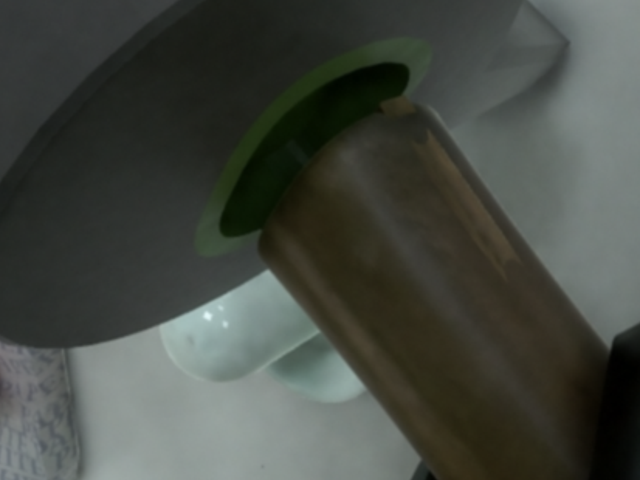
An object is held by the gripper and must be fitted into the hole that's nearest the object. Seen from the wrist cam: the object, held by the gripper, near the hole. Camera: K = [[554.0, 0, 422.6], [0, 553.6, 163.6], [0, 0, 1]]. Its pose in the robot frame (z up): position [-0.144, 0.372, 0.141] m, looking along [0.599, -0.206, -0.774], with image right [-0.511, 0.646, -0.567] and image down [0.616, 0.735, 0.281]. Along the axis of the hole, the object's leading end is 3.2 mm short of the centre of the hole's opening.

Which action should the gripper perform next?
Move the object 3.0 mm towards the camera. Then push it straight in.
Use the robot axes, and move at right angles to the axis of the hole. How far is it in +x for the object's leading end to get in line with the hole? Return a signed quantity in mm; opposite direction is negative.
-1.7
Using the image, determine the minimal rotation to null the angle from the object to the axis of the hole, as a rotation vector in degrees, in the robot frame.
[-1, 0, 1]
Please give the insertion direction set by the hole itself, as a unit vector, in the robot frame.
[0.00, -1.00, 0.00]
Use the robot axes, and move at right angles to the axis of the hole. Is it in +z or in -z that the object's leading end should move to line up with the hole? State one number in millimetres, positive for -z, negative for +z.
-2.5
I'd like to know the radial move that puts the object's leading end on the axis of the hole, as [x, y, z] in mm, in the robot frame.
[-1.7, 0.0, 2.5]
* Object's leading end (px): (337, 173)
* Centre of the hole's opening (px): (316, 154)
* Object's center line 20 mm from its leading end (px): (423, 280)
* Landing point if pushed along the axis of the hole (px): (324, 157)
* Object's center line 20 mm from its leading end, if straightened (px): (425, 278)
